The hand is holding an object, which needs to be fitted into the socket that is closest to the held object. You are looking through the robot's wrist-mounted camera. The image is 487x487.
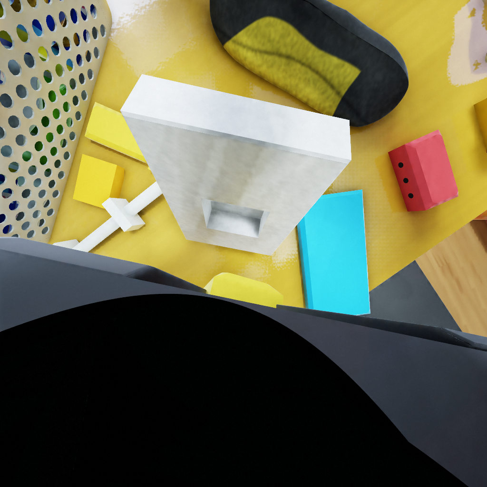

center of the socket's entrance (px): (233, 221)
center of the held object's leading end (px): (239, 284)
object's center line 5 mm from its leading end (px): (237, 293)
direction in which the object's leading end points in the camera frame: [0.16, -0.87, 0.47]
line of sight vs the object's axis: 74°
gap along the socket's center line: 35 mm
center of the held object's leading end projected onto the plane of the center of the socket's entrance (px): (249, 224)
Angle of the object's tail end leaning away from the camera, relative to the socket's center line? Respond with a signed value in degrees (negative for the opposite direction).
-7
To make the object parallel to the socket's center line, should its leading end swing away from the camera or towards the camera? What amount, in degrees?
7° towards
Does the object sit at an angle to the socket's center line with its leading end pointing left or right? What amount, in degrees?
1° right
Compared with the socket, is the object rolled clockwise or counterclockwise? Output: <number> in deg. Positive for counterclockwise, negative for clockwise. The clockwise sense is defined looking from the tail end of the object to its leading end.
-14
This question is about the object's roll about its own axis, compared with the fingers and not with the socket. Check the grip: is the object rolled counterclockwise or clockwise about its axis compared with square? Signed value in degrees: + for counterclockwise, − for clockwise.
-11
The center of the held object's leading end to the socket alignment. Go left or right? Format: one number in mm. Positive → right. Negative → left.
-10
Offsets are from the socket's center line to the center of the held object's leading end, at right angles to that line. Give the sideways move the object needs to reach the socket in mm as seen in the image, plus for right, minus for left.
-10 mm
